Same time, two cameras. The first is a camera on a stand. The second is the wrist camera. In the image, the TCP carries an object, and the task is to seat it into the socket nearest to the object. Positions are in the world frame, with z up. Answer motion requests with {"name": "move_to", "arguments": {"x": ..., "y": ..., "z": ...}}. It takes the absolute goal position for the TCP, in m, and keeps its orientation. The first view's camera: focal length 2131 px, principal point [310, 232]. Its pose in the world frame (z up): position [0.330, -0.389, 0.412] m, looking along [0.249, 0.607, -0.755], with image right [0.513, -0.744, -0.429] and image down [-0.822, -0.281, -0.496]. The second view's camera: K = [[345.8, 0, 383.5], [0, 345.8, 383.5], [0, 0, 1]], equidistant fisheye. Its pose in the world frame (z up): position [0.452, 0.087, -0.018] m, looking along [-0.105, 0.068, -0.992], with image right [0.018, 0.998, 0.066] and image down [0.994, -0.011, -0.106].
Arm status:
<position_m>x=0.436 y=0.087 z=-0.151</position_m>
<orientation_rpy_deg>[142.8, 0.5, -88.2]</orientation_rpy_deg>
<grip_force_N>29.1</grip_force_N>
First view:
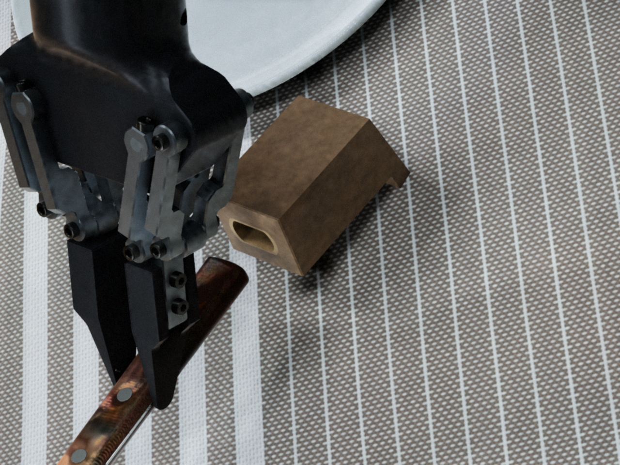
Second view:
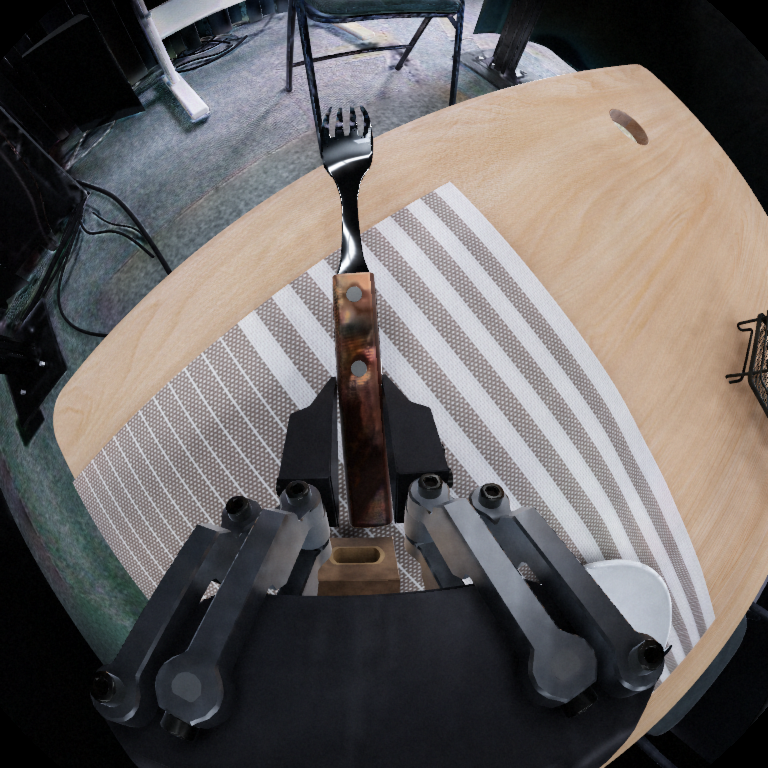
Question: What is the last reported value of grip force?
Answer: 29.1 N

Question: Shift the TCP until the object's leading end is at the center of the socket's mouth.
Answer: {"name": "move_to", "arguments": {"x": 0.447, "y": 0.081, "z": -0.145}}
